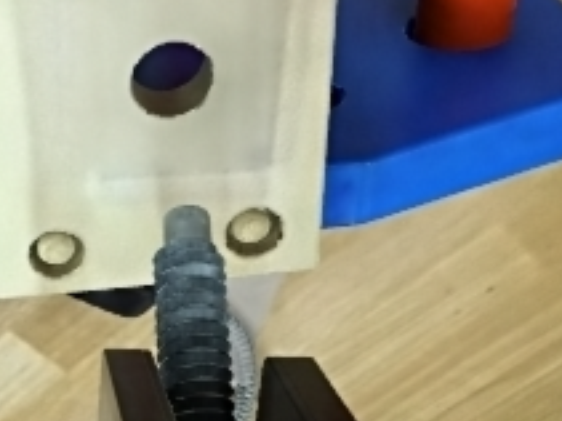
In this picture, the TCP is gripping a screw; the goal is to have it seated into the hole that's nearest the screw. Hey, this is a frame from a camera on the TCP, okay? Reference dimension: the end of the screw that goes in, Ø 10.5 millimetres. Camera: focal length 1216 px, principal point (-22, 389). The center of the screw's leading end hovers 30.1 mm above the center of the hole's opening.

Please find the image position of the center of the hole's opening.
(172, 80)
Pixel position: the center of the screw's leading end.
(186, 216)
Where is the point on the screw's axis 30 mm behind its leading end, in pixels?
(195, 388)
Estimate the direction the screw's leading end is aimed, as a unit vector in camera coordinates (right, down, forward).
[0.03, -0.91, 0.42]
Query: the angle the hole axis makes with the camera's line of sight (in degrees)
27°
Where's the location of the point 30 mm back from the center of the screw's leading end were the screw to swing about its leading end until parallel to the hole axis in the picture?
(213, 332)
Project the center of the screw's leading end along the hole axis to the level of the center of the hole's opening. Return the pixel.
(164, 124)
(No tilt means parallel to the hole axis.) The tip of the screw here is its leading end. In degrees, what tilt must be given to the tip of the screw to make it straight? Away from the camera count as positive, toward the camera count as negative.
+23°
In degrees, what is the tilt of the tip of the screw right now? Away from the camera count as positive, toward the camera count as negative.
-23°
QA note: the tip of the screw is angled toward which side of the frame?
Right
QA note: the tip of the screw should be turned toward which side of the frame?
Left
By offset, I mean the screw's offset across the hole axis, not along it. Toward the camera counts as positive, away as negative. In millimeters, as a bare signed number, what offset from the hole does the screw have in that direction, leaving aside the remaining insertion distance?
-7.8
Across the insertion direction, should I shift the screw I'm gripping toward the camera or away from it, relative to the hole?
I should shift it toward the camera.
